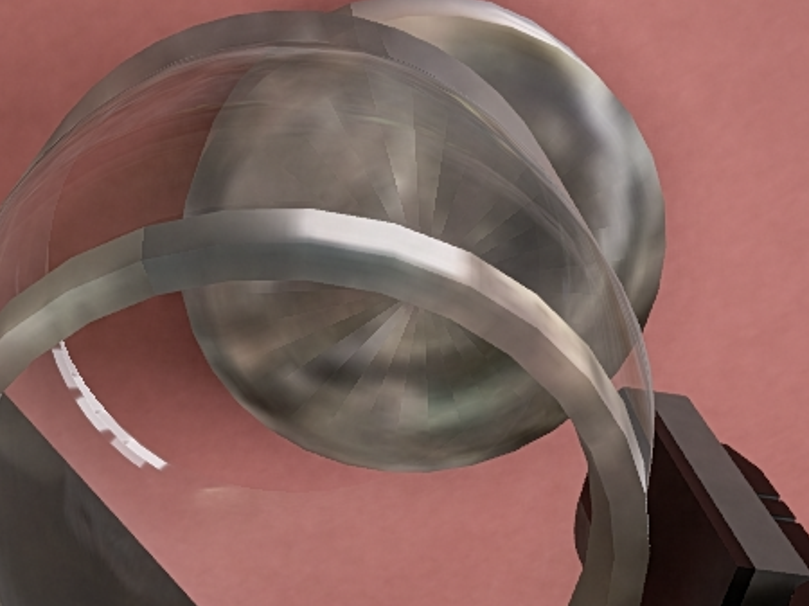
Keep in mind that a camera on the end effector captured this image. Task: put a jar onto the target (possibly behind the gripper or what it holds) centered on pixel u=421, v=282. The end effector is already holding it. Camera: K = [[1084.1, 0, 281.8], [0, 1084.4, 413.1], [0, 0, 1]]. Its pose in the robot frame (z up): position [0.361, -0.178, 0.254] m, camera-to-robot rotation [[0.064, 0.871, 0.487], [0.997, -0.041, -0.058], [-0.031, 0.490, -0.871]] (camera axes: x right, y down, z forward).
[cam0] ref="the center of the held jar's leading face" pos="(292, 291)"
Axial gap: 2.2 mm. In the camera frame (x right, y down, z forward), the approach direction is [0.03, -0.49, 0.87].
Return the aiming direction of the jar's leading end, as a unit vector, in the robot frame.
[-0.02, 0.00, -1.00]
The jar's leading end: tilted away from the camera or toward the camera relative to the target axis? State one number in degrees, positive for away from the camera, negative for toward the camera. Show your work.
If it were straight, the jar would be seen about 23° from end-on
It's seen about 24° from end-on
Its tail end leans 24 - 23 = 1° away from the camera, so its leading end points toward the camera
Answer: -1
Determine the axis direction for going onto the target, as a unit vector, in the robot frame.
[0.00, 0.00, -1.00]
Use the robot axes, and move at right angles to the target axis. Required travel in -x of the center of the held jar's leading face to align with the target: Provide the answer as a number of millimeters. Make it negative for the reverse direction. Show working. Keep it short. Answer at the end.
Move right ≈ 18.0 mm, along [-0.04, 1.00, 0.00]
Move away from the camera ≈ 1.2 mm, along [1.00, 0.04, 0.00]
x: 18.0 × -0.04 + 1.2 × 1.0 = 0.5 mm
Answer: -0.5
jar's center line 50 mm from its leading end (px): (282, 499)
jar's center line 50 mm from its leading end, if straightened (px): (281, 489)
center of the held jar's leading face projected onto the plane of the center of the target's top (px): (292, 285)
